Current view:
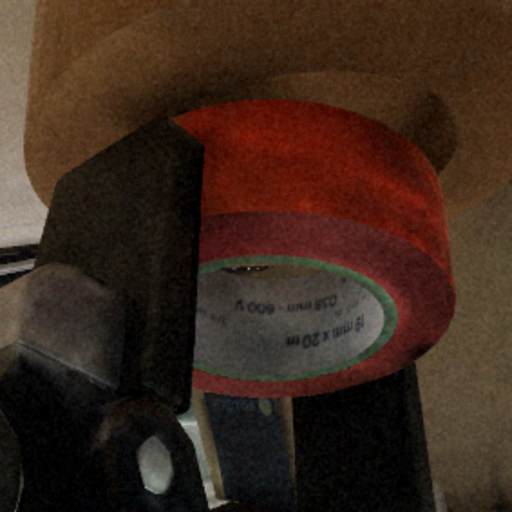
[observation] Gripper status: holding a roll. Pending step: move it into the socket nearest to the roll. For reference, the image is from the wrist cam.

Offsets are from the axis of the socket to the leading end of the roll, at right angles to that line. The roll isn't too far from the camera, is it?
No, it isn't.
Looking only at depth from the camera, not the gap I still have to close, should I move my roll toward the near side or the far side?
Toward the far side.
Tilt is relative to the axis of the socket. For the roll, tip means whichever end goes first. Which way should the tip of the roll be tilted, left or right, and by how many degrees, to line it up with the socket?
Left, 5 degrees
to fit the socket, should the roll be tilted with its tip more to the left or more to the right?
left
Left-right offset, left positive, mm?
5.8 mm
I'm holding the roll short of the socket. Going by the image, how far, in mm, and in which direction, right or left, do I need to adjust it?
5.8 mm, right
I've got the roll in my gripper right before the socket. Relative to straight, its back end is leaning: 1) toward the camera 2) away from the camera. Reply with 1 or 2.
1
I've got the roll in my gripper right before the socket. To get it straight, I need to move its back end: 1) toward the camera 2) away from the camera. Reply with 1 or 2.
2
